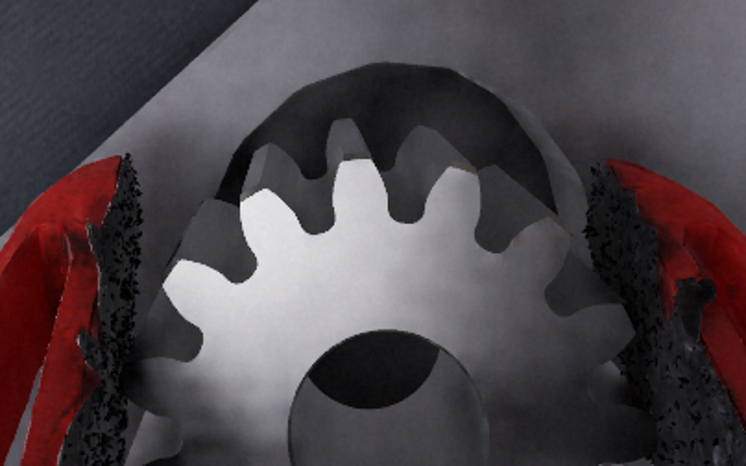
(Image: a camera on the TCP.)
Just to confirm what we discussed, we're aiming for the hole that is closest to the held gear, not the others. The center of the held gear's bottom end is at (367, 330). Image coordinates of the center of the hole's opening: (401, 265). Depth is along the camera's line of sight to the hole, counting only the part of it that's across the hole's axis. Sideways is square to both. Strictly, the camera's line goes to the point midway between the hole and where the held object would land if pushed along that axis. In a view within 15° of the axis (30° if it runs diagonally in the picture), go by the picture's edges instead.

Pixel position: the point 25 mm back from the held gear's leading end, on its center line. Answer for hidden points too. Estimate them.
(387, 431)
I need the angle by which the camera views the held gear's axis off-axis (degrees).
16.9°
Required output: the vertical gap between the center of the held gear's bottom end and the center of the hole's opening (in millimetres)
10.1 mm
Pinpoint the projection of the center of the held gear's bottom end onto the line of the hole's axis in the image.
(415, 291)
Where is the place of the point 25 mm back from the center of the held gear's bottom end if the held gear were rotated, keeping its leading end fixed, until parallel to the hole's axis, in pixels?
(401, 434)
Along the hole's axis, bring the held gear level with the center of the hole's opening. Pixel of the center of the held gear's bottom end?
(358, 300)
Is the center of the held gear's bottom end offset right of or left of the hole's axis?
Left
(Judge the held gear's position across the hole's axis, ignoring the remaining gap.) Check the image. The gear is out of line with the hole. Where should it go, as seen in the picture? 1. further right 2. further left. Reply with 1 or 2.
1
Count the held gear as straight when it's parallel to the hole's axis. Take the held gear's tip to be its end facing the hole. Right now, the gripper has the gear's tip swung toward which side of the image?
Right
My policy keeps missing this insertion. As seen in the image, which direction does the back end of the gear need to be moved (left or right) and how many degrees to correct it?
Right, 2.0 degrees
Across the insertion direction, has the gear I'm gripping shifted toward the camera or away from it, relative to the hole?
It has shifted away from the camera.
